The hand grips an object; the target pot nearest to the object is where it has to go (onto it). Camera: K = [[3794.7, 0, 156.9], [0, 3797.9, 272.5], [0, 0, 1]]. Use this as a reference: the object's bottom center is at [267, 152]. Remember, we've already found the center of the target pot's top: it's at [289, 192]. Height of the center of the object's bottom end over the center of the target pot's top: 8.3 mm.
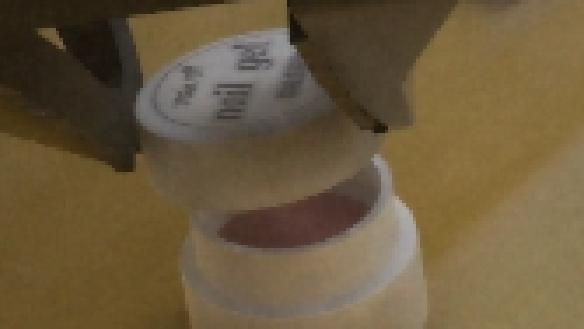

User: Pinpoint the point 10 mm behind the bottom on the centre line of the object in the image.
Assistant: [252, 88]

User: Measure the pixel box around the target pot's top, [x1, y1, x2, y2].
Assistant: [187, 133, 390, 255]

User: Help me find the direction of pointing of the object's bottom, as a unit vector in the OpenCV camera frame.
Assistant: [0.21, 0.86, 0.46]

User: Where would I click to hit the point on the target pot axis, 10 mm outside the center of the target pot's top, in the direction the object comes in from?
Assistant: [280, 134]

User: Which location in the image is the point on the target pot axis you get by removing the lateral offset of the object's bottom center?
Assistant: [281, 144]

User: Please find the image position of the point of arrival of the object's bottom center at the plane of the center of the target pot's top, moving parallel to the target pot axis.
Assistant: [275, 200]

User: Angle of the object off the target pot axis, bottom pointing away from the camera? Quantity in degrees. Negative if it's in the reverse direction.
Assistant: -9

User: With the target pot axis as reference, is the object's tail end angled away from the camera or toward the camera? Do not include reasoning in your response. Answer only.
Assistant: away

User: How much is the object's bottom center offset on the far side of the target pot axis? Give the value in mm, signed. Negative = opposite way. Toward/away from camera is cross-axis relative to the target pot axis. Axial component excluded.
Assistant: -1.2

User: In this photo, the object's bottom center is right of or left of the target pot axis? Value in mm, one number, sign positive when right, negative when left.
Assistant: -2.2

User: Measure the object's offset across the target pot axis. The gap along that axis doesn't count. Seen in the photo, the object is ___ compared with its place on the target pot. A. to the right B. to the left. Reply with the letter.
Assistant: B

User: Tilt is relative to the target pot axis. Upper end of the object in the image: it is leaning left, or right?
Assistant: left
